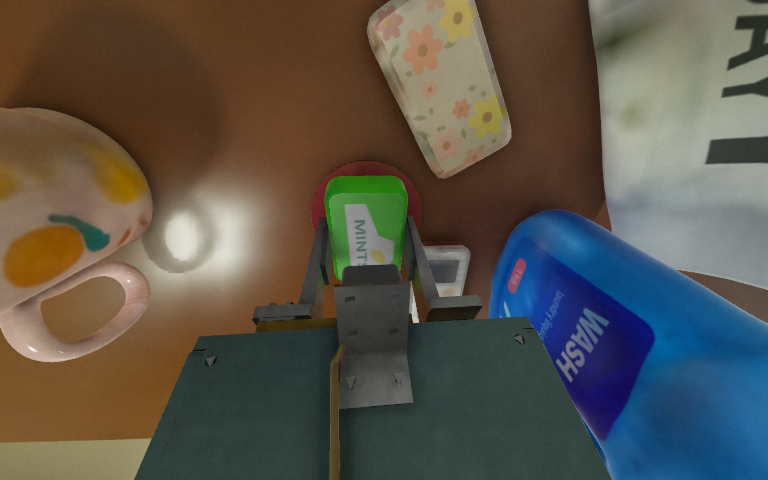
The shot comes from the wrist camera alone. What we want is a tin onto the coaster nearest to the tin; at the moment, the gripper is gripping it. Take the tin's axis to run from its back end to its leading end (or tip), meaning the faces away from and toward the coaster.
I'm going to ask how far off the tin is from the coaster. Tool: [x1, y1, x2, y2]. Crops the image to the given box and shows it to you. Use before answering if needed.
[270, 90, 460, 280]
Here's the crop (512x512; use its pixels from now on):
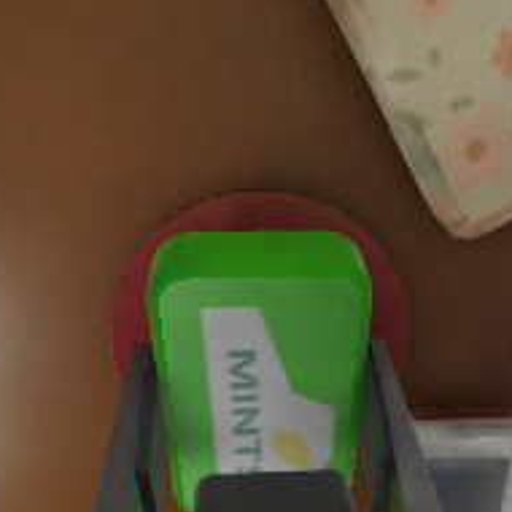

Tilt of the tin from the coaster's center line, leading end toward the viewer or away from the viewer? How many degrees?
13° toward

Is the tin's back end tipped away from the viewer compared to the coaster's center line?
yes

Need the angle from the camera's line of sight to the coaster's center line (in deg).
22

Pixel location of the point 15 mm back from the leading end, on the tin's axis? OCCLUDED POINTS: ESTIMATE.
[262, 400]

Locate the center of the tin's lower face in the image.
[260, 367]

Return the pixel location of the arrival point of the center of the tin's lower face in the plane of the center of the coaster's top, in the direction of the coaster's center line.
[258, 344]

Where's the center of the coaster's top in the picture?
[262, 344]

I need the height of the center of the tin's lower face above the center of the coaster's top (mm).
18

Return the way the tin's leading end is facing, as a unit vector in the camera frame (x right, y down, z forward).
[-0.09, -0.64, 0.77]

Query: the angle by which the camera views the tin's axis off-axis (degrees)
36

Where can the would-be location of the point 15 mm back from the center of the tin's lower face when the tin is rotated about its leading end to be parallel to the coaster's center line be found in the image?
[262, 389]

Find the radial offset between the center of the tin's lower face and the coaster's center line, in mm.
1
